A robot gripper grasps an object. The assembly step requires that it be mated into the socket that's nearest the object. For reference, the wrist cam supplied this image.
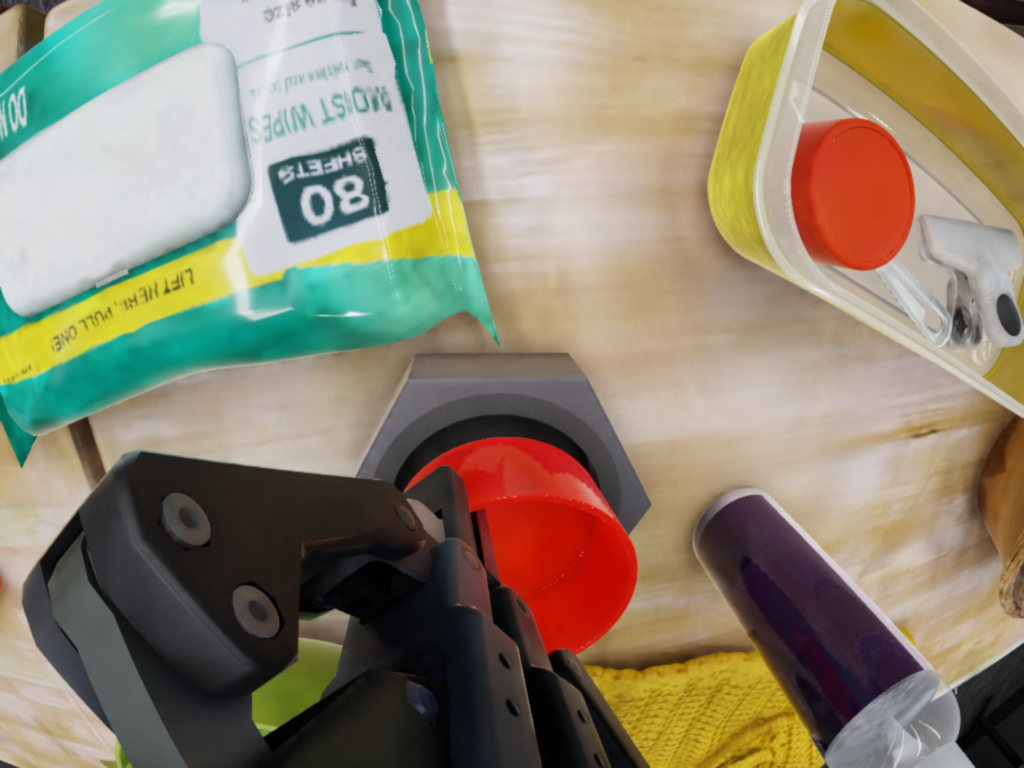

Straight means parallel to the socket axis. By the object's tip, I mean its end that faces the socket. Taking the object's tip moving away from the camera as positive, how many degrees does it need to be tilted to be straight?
4°

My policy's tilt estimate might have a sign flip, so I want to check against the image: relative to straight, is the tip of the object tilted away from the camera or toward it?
The tip is tilted toward the camera.

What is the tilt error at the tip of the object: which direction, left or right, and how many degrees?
Left, 4°

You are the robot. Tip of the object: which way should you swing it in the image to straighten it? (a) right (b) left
a

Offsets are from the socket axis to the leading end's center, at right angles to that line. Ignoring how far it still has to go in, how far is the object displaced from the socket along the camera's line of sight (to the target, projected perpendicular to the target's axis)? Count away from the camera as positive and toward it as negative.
-3.5 mm

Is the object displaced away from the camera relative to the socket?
No

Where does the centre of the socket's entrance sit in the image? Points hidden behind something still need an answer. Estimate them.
(496, 513)

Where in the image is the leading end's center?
(498, 527)

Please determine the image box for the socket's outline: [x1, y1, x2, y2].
[390, 414, 600, 594]

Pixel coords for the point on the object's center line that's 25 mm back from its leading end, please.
(510, 576)

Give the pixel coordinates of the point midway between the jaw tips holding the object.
(434, 507)

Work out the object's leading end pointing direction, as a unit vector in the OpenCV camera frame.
[-0.17, -0.37, 0.91]

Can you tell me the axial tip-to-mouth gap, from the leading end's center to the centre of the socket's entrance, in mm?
14.3 mm

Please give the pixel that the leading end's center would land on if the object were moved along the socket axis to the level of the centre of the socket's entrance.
(495, 505)

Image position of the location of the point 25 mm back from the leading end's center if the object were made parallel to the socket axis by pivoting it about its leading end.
(504, 572)

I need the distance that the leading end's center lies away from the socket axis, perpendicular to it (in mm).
3.5 mm
